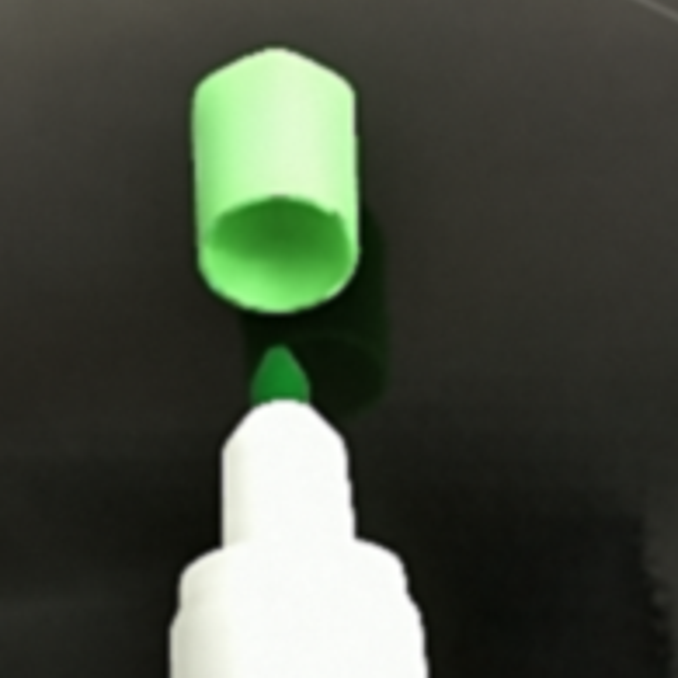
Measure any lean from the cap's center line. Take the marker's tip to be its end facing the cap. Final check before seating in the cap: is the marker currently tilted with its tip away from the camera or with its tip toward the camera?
It is tilted with its tip 11° toward the camera.
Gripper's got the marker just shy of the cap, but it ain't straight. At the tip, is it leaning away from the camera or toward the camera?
Toward
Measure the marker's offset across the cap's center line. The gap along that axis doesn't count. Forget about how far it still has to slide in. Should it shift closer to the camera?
No
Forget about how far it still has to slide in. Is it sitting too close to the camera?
Yes
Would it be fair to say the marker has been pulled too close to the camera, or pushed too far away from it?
pulled
